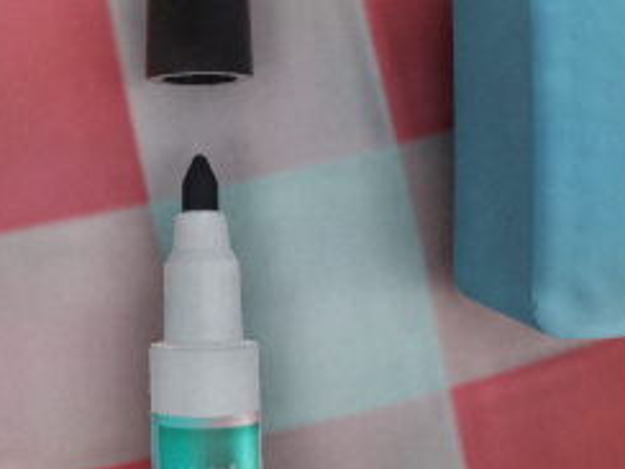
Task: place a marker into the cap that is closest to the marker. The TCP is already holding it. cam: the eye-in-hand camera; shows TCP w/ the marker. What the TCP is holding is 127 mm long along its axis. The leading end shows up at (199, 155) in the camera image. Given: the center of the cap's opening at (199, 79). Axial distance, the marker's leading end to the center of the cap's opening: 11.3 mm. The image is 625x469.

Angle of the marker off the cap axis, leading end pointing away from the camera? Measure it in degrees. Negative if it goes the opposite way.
7
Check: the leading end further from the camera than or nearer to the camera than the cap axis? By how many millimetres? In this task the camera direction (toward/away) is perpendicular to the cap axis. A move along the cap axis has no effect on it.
Can't tell exactly from this view: somewhere between 12.0 mm nearer and 1.0 mm further. I'd look again from closer, or from another side.
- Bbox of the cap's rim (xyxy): [162, 74, 236, 83]
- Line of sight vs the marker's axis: 81 degrees
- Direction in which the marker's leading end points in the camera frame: [-0.03, -0.98, 0.22]
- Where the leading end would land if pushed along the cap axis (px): (197, 75)
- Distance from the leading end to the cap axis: 4.5 mm
